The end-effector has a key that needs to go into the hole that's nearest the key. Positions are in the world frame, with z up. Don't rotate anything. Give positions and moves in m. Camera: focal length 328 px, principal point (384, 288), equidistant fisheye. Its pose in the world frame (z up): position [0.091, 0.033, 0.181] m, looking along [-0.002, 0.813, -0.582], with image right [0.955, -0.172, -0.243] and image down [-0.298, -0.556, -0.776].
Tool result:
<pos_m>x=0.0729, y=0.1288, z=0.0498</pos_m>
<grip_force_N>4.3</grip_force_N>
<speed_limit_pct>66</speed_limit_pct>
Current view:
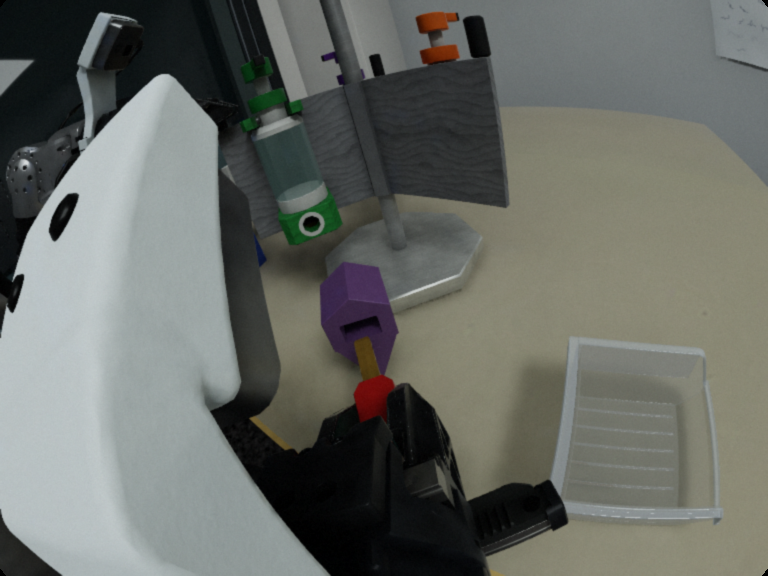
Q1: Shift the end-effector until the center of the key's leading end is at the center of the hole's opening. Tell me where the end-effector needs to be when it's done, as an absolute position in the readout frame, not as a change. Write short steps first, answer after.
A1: Now at x=0.0729, y=0.1288, z=0.0498
Move by x=-0.0003, y=0.0151, z=-0.0067
x: 0.0729 - 0.0003 = 0.0726
y: 0.1288 + 0.0151 = 0.1439
z: 0.0498 - 0.0067 = 0.0431
So: x=0.0726, y=0.1439, z=0.0431
